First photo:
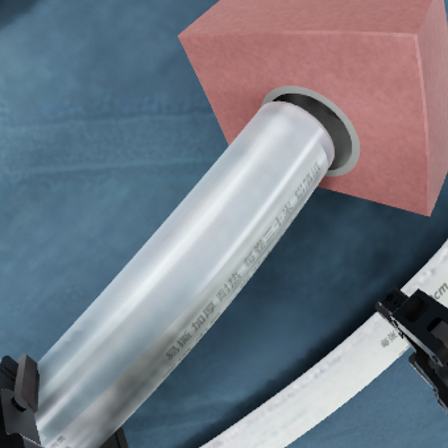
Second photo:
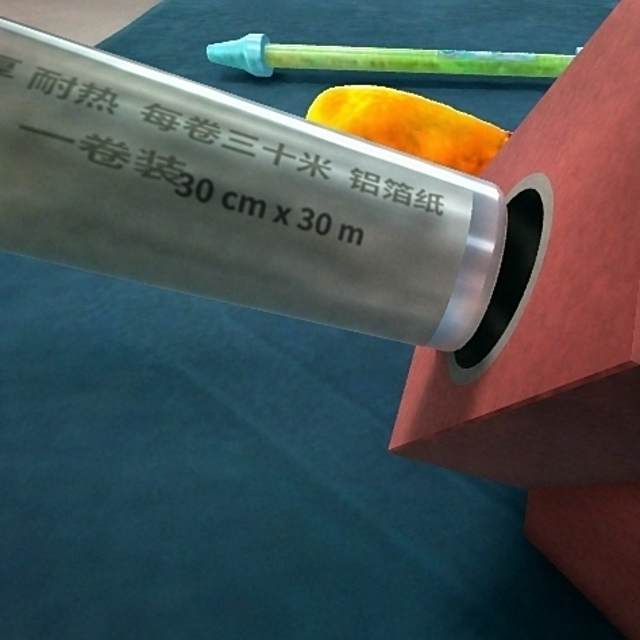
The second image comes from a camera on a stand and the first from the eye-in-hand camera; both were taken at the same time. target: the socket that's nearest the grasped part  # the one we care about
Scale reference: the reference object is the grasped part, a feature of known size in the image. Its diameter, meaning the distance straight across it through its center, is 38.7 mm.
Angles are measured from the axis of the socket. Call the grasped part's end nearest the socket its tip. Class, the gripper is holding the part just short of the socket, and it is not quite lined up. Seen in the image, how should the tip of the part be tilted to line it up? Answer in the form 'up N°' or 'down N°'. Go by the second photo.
down 6°
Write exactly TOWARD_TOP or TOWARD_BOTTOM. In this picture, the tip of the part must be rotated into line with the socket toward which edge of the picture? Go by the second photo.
TOWARD_BOTTOM
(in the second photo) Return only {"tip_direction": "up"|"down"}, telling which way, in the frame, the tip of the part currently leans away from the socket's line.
{"tip_direction": "up"}
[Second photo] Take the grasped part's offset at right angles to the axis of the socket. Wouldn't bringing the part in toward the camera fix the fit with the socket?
Yes
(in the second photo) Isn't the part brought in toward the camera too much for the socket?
No
